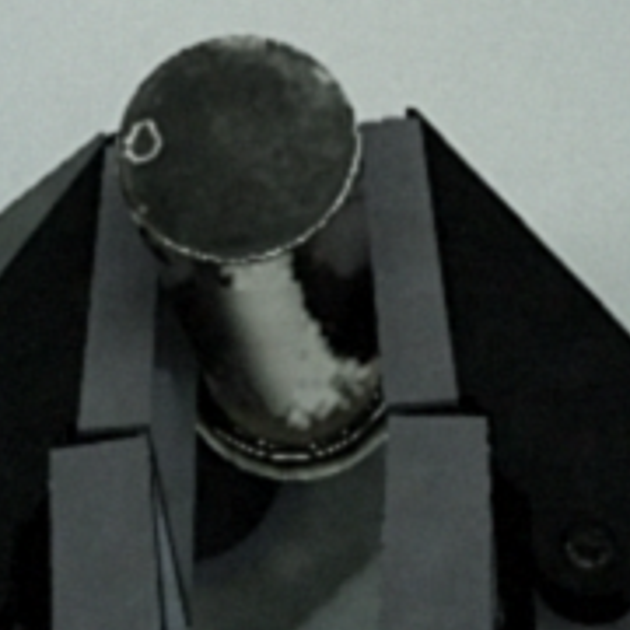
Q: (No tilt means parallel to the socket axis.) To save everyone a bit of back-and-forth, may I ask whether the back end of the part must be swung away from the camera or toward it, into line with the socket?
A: Away

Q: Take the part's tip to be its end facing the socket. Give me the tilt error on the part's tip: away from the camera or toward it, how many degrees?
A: Away from the camera, 4°

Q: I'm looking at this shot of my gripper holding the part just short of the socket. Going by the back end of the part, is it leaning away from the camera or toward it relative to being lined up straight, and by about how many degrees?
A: Toward the camera, 4°

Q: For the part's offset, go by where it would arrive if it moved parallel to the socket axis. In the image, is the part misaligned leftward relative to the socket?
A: No

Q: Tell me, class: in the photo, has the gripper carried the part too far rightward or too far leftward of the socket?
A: It has carried it too far rightward.

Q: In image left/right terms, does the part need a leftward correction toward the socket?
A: Yes

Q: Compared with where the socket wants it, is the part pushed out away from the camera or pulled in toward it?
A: Pulled in

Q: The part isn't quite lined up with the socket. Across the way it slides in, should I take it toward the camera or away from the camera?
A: away
